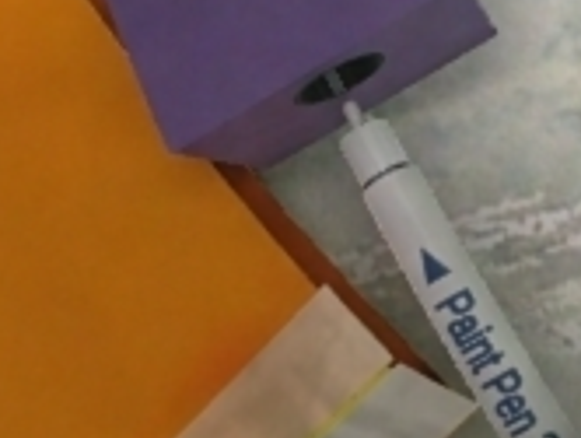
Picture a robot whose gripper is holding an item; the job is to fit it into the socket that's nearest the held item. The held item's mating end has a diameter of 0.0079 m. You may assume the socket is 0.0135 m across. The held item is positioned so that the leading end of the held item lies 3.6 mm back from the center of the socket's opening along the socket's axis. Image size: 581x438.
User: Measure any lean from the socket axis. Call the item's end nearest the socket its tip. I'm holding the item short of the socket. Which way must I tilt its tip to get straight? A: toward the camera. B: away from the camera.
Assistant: A
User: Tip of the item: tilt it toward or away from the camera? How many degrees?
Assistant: Toward, 6°
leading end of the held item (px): (347, 102)
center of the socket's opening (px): (339, 80)
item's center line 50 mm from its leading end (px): (514, 397)
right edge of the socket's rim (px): (379, 59)
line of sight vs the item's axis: 70 deg
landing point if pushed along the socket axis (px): (336, 81)
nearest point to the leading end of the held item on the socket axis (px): (350, 100)
